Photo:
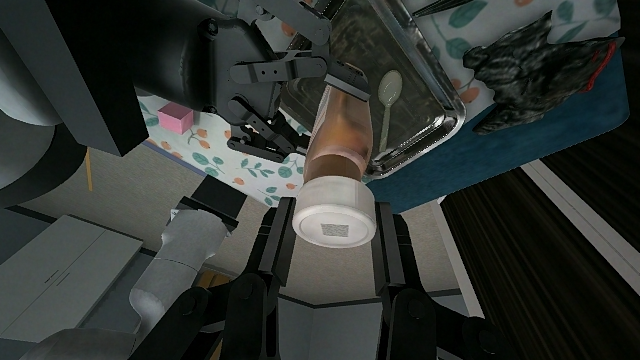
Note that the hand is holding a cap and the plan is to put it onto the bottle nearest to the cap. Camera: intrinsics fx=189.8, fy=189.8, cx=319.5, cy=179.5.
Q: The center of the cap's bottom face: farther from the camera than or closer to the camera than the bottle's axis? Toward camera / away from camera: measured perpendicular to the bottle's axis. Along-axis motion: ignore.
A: closer
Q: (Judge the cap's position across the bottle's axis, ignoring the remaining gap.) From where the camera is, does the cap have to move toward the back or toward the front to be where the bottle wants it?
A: back
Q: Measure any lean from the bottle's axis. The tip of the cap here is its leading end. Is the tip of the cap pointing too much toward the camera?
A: Yes
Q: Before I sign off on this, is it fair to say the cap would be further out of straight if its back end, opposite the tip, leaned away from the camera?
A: Yes
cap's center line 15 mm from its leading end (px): (333, 226)
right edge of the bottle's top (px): (362, 199)
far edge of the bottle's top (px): (329, 213)
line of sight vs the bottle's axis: 51°
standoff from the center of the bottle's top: 9.3 mm
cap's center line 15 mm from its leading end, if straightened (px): (333, 225)
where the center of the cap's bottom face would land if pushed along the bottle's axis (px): (336, 188)
